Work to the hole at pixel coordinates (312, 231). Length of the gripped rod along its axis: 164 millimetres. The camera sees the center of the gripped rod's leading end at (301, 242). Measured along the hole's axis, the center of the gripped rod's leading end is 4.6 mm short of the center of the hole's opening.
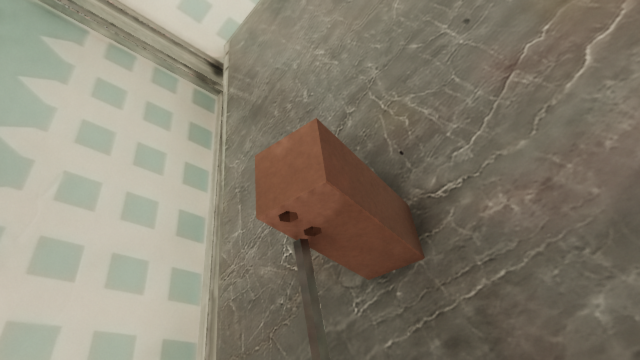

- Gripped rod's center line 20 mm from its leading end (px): (312, 305)
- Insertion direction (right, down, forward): [-0.12, -0.79, 0.61]
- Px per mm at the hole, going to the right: 3.2
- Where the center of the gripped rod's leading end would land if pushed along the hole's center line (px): (299, 229)
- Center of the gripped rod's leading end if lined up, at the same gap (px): (314, 244)

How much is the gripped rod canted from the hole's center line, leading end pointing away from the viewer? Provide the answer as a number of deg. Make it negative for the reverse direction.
+1

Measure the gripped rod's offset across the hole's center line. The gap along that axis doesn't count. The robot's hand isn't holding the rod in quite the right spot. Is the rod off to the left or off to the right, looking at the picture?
It's off to the left.

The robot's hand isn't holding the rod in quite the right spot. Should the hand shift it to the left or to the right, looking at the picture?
It should shift it to the right.

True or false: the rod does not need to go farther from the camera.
False

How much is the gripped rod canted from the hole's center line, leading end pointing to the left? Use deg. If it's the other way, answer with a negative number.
+4

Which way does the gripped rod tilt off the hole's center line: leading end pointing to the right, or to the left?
Left
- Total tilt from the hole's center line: 4°
